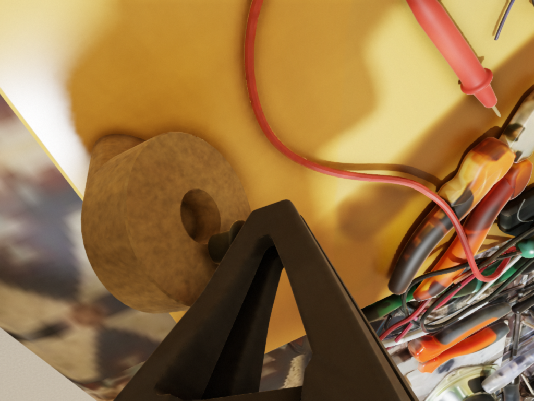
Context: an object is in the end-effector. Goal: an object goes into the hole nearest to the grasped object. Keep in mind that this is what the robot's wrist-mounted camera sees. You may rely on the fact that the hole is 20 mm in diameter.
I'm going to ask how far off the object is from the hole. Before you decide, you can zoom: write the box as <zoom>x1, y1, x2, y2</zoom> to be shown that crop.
<zoom>90, 160, 300, 370</zoom>
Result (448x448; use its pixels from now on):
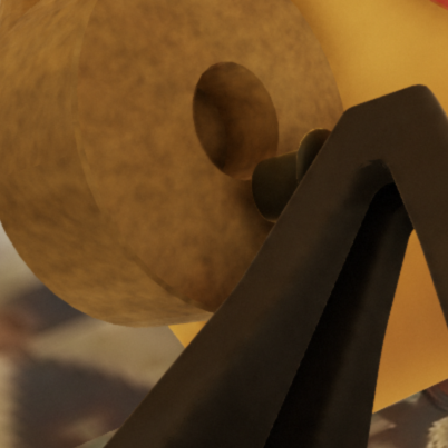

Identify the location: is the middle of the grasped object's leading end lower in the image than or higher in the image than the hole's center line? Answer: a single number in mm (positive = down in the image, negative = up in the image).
12.6

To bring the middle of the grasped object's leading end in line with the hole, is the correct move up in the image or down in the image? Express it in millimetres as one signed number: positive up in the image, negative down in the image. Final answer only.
12.6

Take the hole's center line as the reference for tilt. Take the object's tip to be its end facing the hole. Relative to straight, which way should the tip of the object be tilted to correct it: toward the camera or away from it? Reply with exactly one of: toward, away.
away

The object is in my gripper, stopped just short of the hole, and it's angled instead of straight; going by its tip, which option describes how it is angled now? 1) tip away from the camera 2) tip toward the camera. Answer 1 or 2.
2
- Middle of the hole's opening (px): (238, 120)
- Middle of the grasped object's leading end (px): (269, 191)
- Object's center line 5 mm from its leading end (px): (295, 185)
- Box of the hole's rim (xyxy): [192, 61, 278, 180]
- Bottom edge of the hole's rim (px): (253, 179)
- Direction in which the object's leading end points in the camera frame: [-0.87, 0.24, 0.44]
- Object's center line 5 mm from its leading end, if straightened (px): (293, 185)
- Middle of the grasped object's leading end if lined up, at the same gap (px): (253, 115)
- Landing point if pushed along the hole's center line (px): (254, 194)
